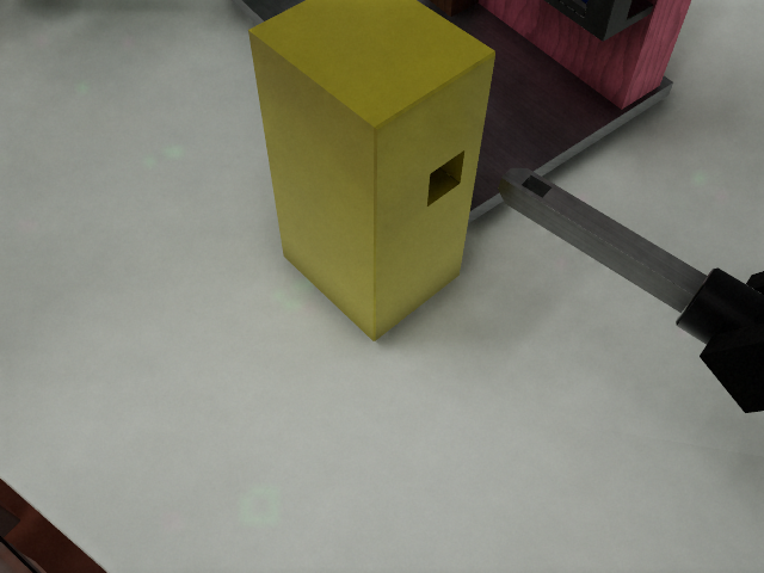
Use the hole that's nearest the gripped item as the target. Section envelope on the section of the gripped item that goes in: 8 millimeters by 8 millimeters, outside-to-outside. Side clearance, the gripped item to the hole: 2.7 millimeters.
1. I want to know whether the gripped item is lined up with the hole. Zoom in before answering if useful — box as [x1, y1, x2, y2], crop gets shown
[320, 60, 590, 330]
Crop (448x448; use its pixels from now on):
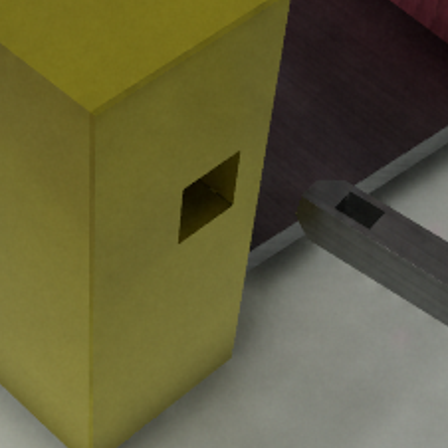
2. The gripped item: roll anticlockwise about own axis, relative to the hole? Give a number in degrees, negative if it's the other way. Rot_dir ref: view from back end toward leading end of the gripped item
-2
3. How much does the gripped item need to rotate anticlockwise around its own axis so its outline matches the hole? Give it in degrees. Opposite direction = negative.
2
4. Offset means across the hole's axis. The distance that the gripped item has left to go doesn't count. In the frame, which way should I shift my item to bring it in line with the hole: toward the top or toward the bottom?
bottom
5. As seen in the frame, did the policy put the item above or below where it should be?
Above
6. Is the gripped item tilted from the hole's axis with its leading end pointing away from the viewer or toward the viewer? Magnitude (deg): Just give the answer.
Toward, 8 degrees
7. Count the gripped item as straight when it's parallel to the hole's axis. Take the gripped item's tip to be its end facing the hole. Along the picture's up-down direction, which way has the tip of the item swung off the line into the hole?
Downward
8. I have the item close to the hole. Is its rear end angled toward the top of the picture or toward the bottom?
Top
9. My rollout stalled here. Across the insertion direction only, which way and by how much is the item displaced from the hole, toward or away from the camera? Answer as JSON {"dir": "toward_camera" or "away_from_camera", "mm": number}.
{"dir": "away_from_camera", "mm": 2.4}
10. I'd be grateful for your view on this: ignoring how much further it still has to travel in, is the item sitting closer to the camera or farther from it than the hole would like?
farther
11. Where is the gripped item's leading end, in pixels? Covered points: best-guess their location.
(306, 197)
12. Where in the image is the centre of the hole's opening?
(208, 197)
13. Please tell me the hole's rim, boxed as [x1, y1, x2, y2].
[177, 149, 240, 244]
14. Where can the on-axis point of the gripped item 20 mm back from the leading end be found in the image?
(410, 261)
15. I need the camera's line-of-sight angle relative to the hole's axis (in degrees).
64 degrees
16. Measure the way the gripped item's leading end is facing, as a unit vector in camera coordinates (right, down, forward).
[-0.78, -0.55, 0.30]
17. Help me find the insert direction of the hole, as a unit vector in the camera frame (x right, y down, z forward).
[-0.68, -0.61, 0.41]
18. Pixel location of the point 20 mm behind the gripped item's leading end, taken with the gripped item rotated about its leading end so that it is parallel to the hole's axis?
(401, 267)
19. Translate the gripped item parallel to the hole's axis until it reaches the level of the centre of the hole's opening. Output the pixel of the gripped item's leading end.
(248, 155)
